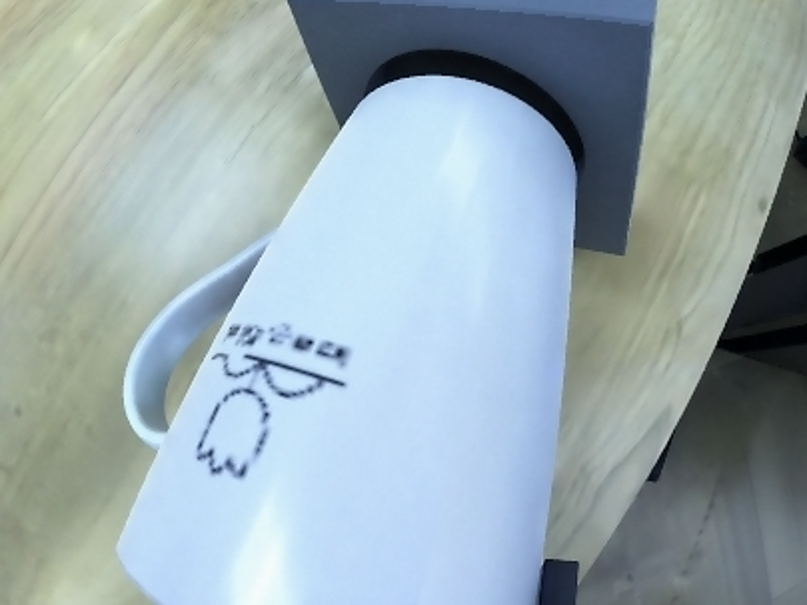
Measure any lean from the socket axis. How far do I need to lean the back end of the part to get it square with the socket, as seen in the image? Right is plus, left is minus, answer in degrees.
-5°

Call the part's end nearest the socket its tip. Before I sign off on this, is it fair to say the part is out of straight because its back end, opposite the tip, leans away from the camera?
No
